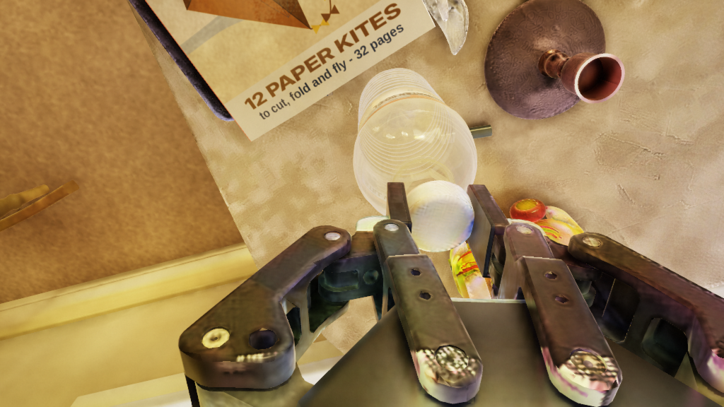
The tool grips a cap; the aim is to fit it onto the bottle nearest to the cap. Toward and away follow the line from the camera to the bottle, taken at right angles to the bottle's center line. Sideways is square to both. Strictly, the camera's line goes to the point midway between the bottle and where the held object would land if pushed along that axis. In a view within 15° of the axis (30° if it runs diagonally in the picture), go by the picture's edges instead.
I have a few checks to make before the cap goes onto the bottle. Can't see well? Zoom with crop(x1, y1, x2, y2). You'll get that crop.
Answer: crop(370, 150, 500, 280)
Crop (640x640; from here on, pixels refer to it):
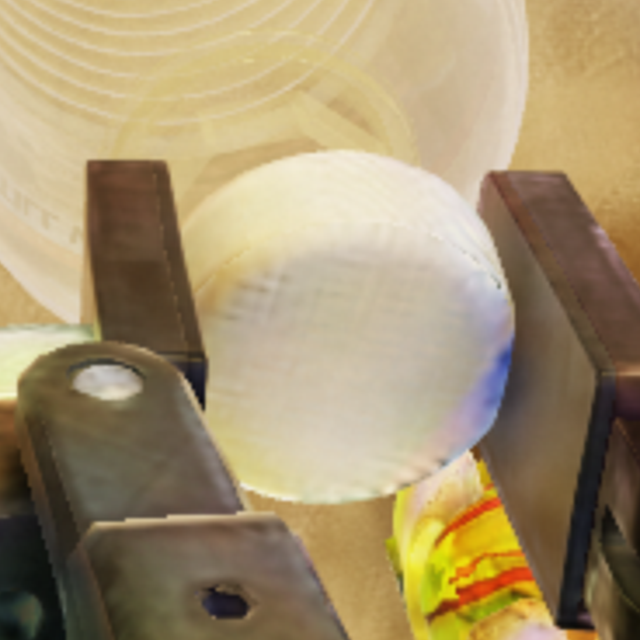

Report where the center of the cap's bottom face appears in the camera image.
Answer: (323, 298)

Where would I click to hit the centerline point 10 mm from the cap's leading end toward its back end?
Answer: (340, 370)

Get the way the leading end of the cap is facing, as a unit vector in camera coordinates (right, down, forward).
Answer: [0.01, -0.56, 0.83]

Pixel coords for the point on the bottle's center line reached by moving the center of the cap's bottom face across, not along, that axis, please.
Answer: (289, 288)

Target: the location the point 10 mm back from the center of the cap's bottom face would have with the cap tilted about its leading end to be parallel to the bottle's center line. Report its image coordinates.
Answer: (342, 355)

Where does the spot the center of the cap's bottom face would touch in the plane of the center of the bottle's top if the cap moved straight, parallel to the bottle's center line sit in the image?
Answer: (308, 256)

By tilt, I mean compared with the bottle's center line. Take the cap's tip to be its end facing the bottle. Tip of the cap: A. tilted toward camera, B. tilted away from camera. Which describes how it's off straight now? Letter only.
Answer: A

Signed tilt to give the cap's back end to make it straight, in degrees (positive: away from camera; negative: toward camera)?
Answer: -7°

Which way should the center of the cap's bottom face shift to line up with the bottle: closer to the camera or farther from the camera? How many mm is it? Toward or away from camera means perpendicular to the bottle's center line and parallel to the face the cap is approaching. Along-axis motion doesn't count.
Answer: Closer, 1.9 mm

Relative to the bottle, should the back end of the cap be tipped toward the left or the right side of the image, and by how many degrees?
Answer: Toward the right side, 3 degrees

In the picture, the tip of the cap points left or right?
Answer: right
